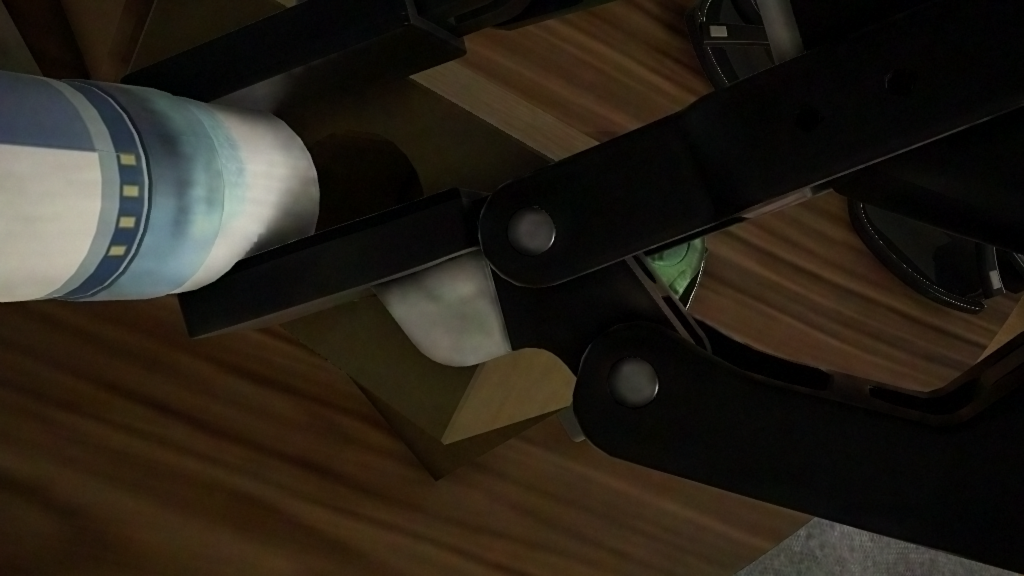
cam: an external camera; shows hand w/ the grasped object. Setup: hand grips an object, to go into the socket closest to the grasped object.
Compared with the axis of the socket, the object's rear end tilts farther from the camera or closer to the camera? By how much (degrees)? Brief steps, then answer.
Leading end at [251, 198]
30 mm back along its center line: [70, 190]
If it were straight, that would be at [67, 188]
The difference has a component of 3.1 px closer to the camera
At about 6.99 px/mm, that's 3.1 / 6.99 = 0.4 mm
Its rear end leans asin(0.4 / 30) = 1° that way, so its leading end points farther from the camera
Final answer: closer, 1°
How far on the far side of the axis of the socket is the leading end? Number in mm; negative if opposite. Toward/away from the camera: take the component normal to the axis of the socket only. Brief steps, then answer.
Leading end at [251, 198], socket at [351, 215]
Gap along the axis ≈ 25.2 mm
Pushed straight in, it lands at [360, 205]
Its miss has a component of 8.8 px closer to the camera
Scale that way ≈ 5.67 px/mm
Offset = 8.8 / 5.67 = 1.6 mm
Final answer: -1.6
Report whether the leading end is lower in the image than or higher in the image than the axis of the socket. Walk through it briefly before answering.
Leading end at [251, 198], socket at [351, 215]
Gap along the axis ≈ 25.2 mm
Pushed straight in, it lands at [360, 205]
Its miss has a component of 10.3 px up in the image
Scale that way ≈ 6.77 px/mm
Offset = 10.3 / 6.77 = 1.5 mm
Final answer: higher
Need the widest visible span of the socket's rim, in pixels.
171 px
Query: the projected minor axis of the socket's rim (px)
143 px
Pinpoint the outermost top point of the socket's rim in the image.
[355, 128]
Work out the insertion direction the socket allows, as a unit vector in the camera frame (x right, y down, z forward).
[0.44, -0.03, 0.90]
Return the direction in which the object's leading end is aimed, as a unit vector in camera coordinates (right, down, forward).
[0.43, -0.04, 0.90]
